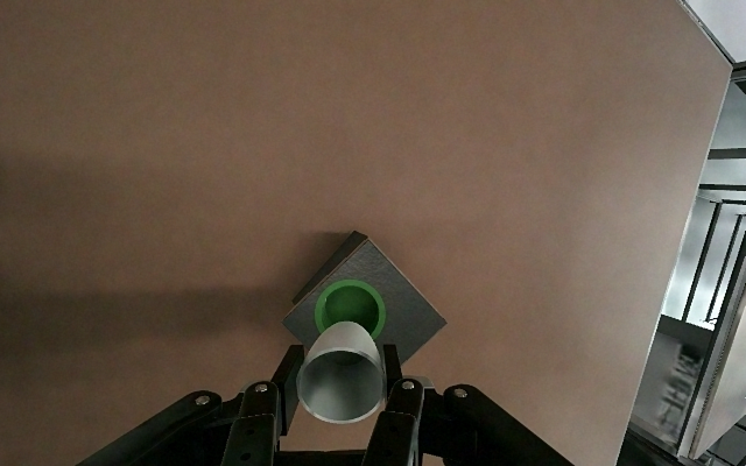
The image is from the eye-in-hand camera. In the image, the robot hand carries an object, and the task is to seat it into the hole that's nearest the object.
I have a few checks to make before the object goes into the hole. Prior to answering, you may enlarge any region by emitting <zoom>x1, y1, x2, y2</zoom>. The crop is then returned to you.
<zoom>270, 230, 440, 400</zoom>
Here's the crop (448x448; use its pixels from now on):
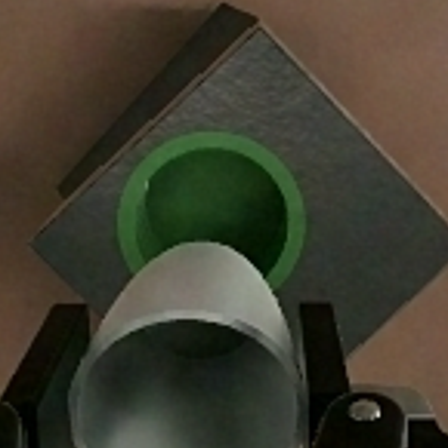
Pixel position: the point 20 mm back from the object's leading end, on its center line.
(194, 354)
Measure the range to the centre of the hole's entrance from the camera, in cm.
21.8 cm
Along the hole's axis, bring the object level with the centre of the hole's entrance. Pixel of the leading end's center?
(211, 239)
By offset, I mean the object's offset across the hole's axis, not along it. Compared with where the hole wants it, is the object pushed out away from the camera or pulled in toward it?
Pushed out
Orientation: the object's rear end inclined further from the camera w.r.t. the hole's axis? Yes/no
yes
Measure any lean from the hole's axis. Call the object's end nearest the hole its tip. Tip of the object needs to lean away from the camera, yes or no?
Yes
